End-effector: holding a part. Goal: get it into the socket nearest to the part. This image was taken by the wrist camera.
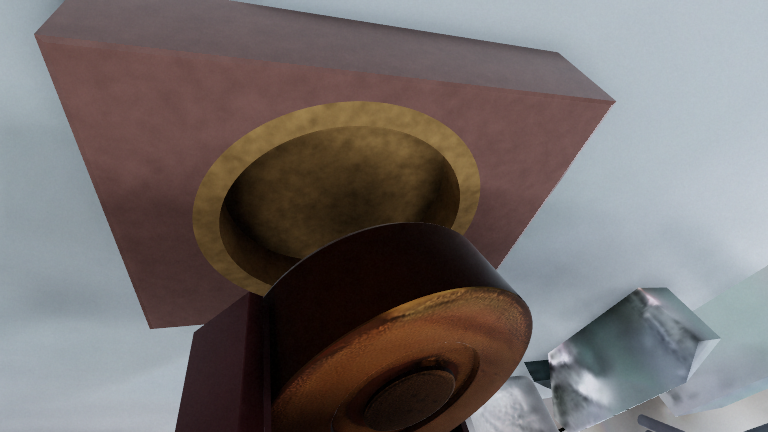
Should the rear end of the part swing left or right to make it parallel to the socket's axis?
Left

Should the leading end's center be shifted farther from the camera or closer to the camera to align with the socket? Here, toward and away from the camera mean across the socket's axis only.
Closer

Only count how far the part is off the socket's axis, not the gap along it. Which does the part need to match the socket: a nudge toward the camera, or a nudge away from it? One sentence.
It needs a nudge toward the camera.

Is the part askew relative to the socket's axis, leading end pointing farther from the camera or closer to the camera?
Farther
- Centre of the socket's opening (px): [347, 227]
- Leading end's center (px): [370, 318]
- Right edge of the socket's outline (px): [459, 202]
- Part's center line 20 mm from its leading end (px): [396, 371]
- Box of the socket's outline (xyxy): [219, 126, 459, 293]
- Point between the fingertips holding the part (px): [346, 354]
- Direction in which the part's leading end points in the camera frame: [-0.40, -0.56, 0.73]
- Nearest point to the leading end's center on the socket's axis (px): [364, 306]
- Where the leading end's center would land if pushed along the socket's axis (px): [352, 240]
